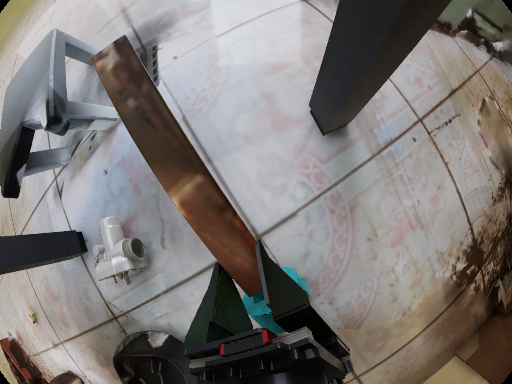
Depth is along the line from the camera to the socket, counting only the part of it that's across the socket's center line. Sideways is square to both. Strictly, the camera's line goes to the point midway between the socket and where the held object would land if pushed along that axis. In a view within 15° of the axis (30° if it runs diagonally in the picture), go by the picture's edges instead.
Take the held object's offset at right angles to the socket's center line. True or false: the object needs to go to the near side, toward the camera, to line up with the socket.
False

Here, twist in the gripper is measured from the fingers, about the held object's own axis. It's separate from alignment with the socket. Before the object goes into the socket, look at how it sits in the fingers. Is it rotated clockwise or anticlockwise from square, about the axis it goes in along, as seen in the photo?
It's rotated anticlockwise from square.

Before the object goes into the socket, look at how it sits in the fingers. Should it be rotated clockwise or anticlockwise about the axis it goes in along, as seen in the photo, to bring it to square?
It should be rotated clockwise.

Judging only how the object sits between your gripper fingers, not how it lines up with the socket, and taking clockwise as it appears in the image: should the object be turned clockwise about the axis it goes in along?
Yes

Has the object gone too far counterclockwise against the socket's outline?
Yes
